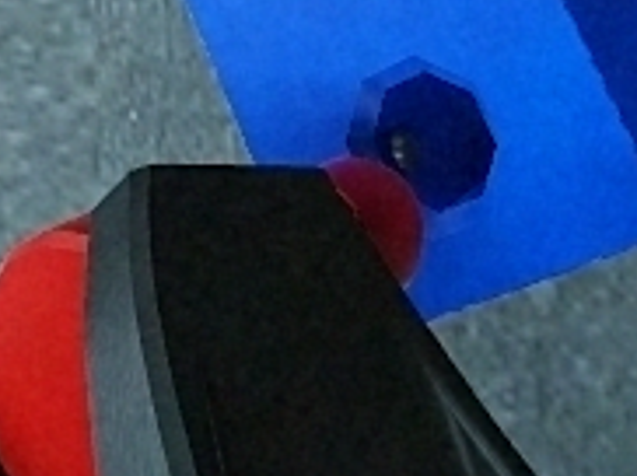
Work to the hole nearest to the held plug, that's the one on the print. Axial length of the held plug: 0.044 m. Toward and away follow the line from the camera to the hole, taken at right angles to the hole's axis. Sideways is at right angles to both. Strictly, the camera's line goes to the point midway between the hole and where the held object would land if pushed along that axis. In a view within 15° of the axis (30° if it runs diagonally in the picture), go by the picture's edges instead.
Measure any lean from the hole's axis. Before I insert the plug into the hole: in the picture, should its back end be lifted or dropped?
Dropped
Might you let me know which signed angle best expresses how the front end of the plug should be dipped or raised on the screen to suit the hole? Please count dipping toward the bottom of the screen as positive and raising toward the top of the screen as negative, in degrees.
-2°
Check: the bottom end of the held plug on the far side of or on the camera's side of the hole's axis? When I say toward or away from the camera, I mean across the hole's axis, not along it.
Camera's side
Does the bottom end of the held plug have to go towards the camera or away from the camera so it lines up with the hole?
Away
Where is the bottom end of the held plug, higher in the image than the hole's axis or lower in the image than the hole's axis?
Lower
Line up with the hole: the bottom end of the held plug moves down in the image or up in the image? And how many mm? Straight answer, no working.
Up, 4 mm
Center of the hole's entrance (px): (424, 147)
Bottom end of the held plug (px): (379, 217)
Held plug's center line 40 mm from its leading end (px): (111, 375)
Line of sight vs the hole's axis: 36°
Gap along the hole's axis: 18 mm
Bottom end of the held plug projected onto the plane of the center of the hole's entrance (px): (455, 166)
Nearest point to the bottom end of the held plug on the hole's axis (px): (346, 195)
